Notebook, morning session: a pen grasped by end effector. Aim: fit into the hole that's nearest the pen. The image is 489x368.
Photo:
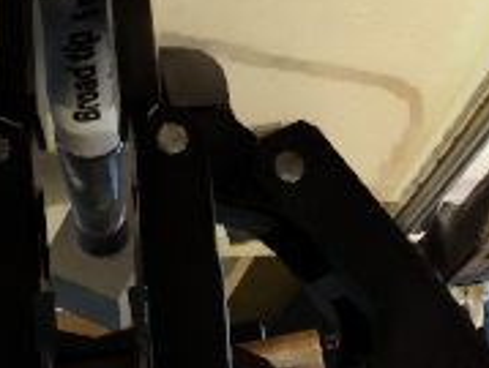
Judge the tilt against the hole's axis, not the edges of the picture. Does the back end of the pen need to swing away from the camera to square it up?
Yes

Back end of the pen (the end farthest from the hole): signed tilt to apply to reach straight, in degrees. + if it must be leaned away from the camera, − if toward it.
3°

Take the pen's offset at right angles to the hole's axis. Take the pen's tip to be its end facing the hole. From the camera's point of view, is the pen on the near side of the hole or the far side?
The near side.

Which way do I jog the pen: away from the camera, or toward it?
away
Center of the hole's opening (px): [102, 231]
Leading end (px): [99, 215]
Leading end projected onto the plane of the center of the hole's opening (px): [104, 251]
